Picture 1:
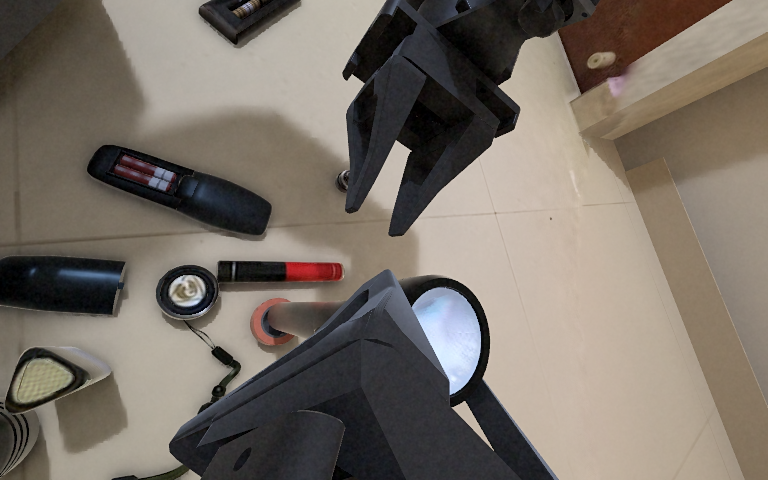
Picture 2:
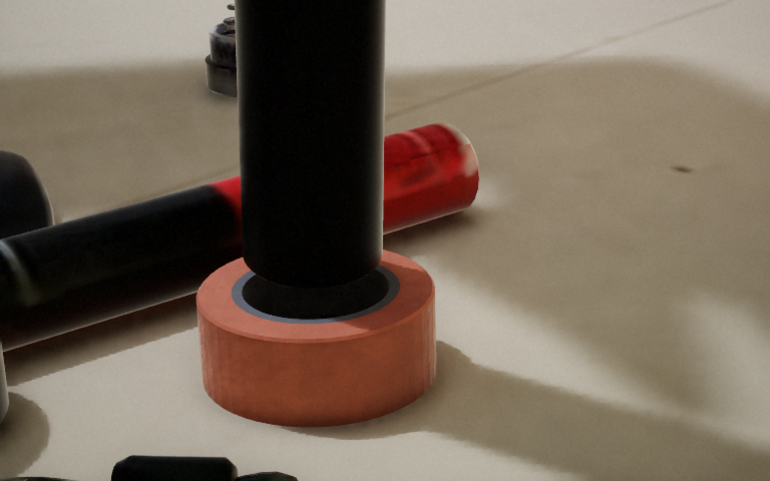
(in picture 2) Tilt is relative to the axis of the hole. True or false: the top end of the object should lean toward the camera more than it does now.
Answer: False
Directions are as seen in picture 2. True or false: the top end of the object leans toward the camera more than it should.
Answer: True
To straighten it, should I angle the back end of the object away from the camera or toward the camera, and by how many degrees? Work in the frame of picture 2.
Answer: Away from the camera, 6 degrees
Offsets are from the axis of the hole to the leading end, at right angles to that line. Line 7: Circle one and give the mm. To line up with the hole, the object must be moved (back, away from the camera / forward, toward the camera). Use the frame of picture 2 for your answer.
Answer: Forward, toward the camera, 5 mm
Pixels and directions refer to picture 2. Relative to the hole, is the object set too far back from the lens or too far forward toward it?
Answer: Too far back from the lens, 5 mm.
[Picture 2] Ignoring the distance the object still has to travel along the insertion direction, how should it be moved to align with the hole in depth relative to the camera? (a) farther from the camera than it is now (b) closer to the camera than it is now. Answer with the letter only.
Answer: b
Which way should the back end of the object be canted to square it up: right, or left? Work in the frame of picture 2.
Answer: It should be canted left.
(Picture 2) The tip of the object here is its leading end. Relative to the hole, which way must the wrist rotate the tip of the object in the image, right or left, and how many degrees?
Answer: Right, 2 degrees
